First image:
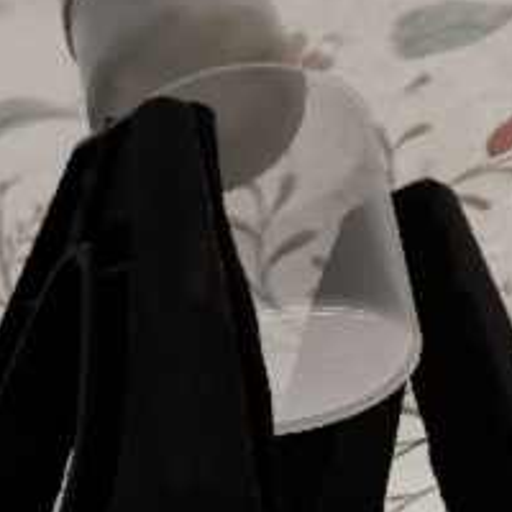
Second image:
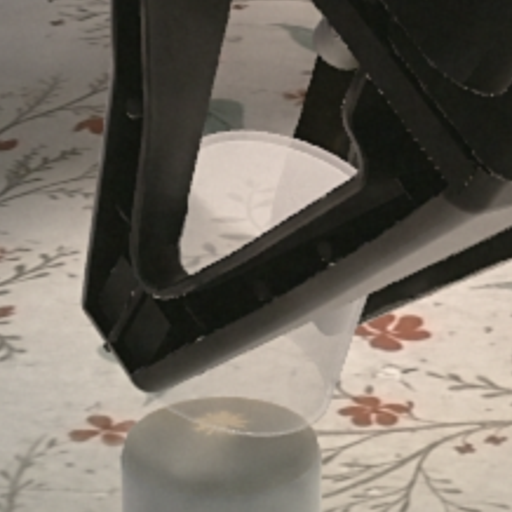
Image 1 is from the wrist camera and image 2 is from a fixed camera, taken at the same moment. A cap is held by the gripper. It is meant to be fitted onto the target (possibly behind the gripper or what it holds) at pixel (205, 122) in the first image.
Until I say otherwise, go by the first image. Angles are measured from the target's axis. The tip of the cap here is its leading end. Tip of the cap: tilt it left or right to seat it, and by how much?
Left by 9.0°
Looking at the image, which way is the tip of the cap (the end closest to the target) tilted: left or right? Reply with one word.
right
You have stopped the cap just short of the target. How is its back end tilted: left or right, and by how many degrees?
Left, 9.0°
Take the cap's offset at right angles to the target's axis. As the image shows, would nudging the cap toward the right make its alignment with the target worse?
Yes
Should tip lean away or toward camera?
away
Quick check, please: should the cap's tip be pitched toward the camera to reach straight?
No
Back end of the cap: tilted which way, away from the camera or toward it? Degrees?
Away from the camera, 17.0°
